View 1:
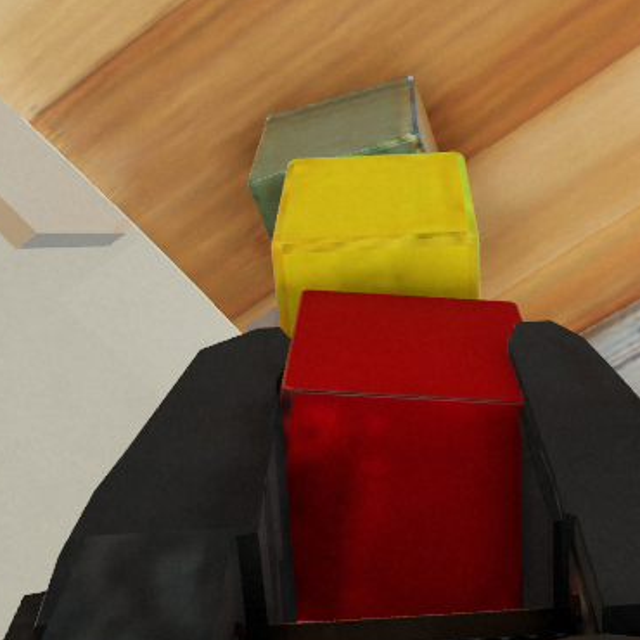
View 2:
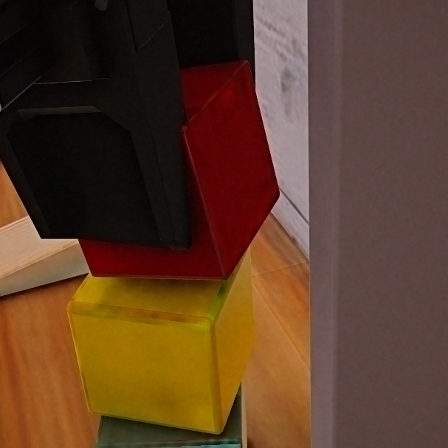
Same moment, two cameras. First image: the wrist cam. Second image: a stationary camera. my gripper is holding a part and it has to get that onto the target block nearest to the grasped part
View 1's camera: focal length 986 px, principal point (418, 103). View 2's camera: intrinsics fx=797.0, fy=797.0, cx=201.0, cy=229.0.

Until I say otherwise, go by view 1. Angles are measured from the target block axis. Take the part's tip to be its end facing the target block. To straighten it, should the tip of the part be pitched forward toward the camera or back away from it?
The tip should be pitched forward toward the camera.
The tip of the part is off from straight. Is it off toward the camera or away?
away
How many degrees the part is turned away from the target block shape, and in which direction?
7° clockwise
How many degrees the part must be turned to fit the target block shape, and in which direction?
7° counterclockwise
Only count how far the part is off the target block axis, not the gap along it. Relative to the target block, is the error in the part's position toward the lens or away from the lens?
Away from the lens
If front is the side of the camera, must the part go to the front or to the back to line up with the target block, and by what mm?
To the front, 5 mm.
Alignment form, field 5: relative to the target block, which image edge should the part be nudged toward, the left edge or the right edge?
Left edge
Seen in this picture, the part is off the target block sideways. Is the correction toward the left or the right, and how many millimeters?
Toward the left, 3 mm
